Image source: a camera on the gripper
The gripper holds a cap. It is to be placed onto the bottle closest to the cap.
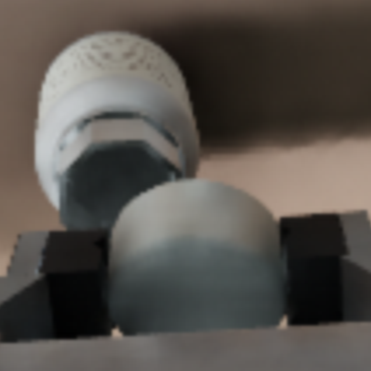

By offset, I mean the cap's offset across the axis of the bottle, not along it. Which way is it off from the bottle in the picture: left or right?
Right

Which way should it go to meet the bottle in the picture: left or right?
Left

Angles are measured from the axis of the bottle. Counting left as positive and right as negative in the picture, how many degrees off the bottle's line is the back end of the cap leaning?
7.6°

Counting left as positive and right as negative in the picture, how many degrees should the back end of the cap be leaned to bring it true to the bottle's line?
-7.6°

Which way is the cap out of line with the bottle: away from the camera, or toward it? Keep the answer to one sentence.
It is out of line away from the camera.

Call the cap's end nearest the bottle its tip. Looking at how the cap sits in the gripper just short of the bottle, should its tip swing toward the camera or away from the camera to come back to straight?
Its tip should swing 13.6° away from the camera.

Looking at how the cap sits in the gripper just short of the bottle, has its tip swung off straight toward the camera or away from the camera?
Its tip has swung 13.6° toward the camera.

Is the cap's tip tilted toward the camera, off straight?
Yes.
